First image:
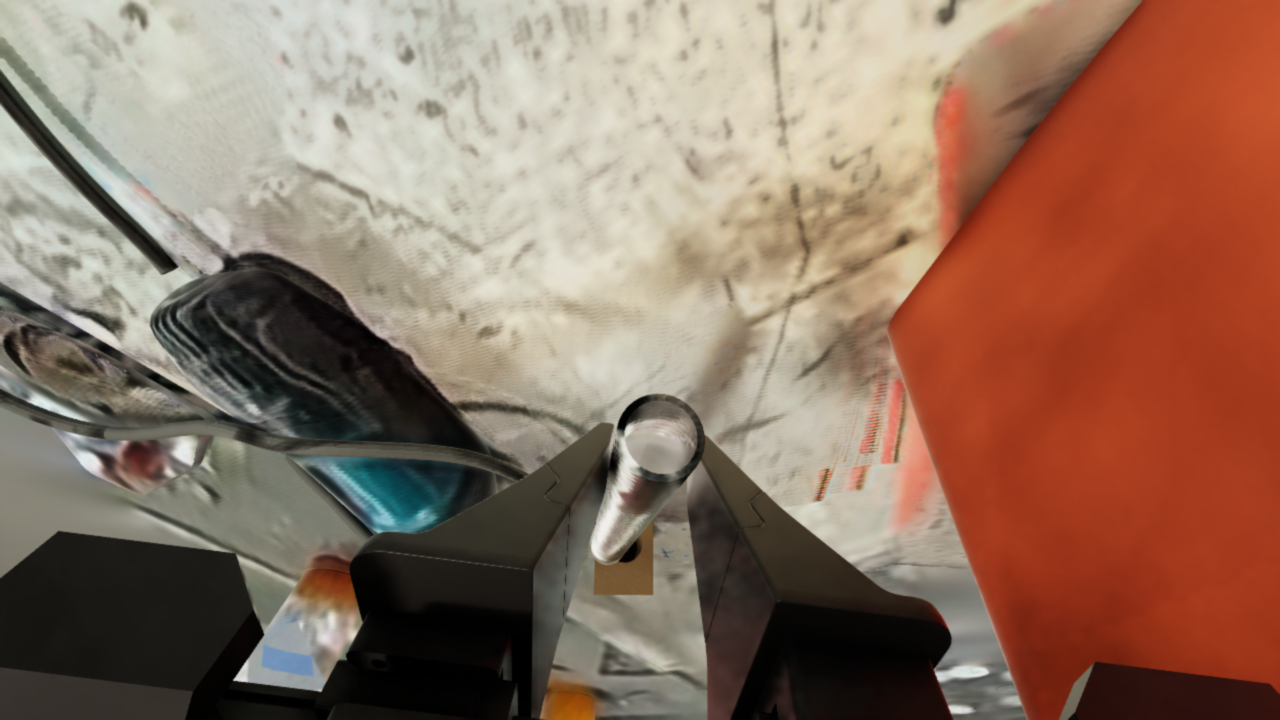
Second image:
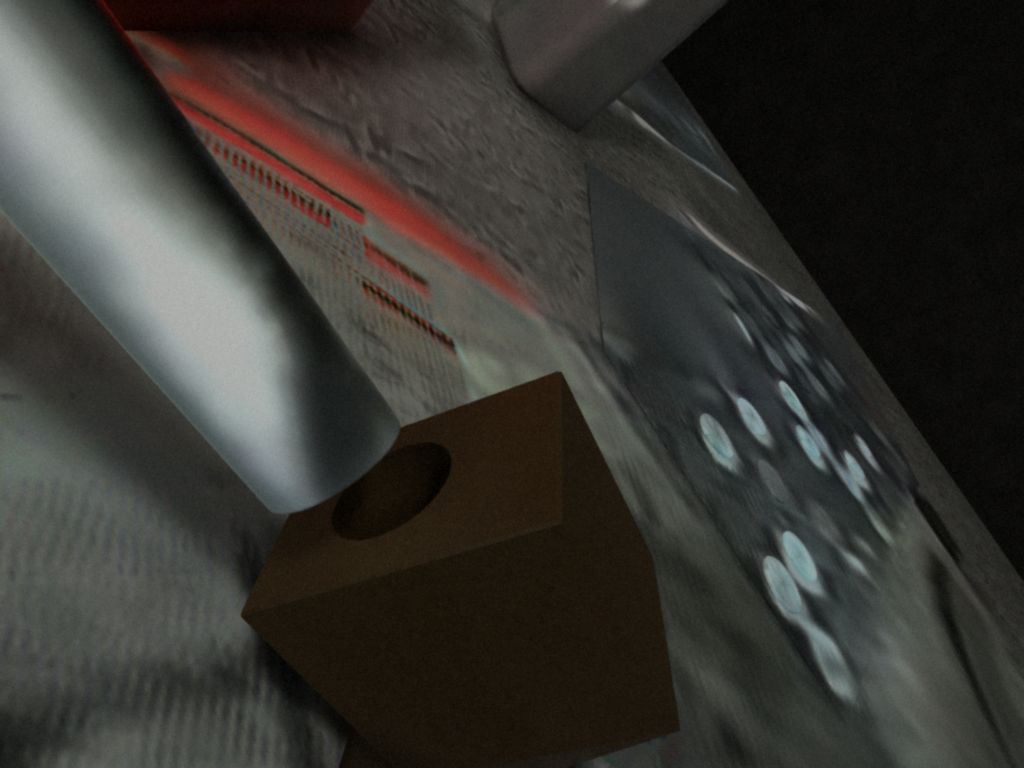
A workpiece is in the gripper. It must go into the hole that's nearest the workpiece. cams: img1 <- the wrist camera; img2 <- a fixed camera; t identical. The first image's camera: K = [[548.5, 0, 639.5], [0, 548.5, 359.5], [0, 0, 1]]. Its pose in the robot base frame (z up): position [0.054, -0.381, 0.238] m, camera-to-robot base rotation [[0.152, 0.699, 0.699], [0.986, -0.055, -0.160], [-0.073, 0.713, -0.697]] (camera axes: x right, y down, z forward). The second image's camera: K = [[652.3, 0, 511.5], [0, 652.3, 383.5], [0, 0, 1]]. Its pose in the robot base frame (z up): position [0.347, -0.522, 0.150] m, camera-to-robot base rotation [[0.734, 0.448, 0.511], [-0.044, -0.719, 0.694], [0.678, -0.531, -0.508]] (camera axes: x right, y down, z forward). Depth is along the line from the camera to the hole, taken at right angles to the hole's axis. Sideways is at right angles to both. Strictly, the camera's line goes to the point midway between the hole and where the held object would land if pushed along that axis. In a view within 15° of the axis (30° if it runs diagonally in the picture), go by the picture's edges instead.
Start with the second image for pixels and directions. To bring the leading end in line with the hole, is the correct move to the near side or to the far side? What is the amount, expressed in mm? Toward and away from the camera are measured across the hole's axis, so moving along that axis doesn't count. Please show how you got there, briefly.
Leading end at (337, 465), hole at (391, 488)
Gap along the axis ≈ 14.9 mm
Pushed straight in, it lands at (390, 534)
Its miss has a component of 36.1 px to the near side
Scale that way ≈ 3.2 px/mm
Offset = 36.1 / 3.2 = 11.3 mm
Answer: 11.3 mm to the far side
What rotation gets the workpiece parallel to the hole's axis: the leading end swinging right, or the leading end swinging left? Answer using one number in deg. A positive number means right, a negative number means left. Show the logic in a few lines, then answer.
Leading end at (337, 465)
50 mm back along its center line: (79, 140)
If it were straight, that would be at (86, 135)
The difference has a component of 9.0 px left
At about 9.65 px/mm, that's 9.0 / 9.65 = 0.9 mm
Its rear end leans asin(0.9 / 50) = 1° that way, so its leading end points right
Answer: -1
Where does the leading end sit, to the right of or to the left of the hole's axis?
left
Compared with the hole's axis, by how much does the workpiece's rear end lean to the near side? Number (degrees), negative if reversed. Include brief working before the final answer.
If it were straight, the workpiece would be seen about 64° from end-on
It's seen about 66° from end-on
Its rear end leans 66 - 64 = 2° to the far side, so its leading end points to the near side
Answer: -2
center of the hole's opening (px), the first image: (625, 544)
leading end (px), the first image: (607, 546)
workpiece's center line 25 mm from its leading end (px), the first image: (610, 542)
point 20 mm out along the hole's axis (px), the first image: (626, 541)
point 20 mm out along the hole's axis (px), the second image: (326, 398)
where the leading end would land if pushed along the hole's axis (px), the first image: (607, 548)
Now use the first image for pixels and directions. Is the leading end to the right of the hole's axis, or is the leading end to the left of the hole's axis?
left
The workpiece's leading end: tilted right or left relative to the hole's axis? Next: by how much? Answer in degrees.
1° left
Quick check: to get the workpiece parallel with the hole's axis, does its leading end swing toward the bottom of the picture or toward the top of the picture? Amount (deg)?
2° up
